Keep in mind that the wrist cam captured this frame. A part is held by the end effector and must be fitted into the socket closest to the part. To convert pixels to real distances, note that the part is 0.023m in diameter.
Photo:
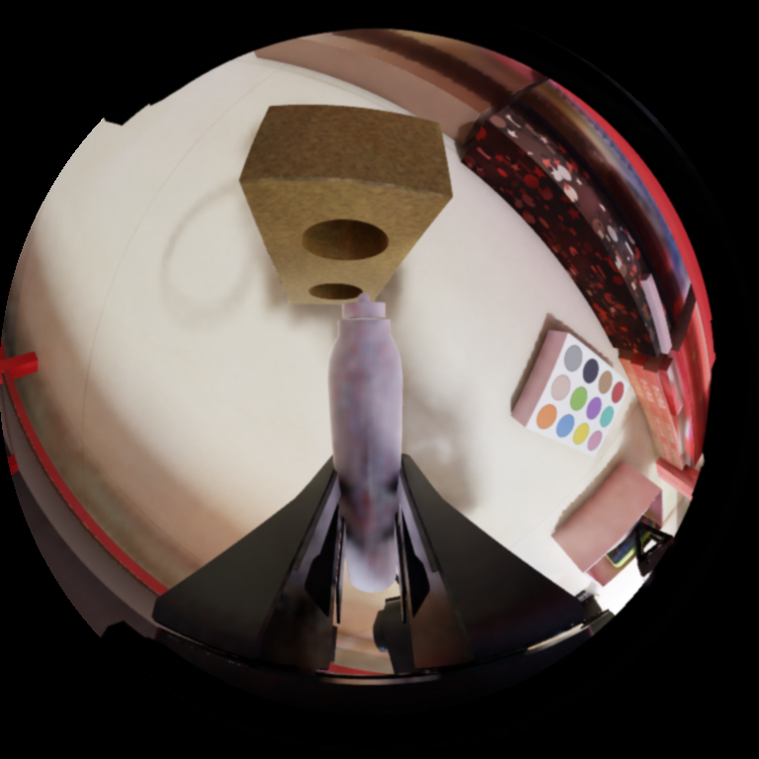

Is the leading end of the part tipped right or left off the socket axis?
left

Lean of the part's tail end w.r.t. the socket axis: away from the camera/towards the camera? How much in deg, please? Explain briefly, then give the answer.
If it were straight, the part would be seen about 72° from end-on
It's seen about 84° from end-on
Its tail end leans 84 - 72 = 12° away from the camera, so its leading end points towards the camera
So: away, 12°

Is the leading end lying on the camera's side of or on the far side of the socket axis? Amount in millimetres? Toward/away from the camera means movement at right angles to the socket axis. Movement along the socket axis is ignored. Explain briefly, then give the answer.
Leading end at [363, 292], socket at [344, 242]
Gap along the axis ≈ 16.8 mm
Pushed straight in, it lands at [365, 243]
Its miss has a component of 0.1 px away from the camera
Scale that way ≈ 1.47 px/mm
Offset = 0.1 / 1.47 = 0.1 mm
So: far side, 0.1 mm

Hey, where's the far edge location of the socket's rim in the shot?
[345, 260]

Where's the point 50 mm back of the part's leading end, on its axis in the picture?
[366, 449]

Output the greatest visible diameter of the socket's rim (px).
88 px

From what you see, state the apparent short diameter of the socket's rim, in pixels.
41 px

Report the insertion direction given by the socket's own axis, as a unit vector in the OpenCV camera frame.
[0.01, -1.00, -0.02]

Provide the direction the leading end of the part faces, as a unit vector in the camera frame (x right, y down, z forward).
[-0.01, -0.98, -0.22]

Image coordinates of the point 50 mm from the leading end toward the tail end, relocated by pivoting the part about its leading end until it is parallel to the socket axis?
[362, 461]
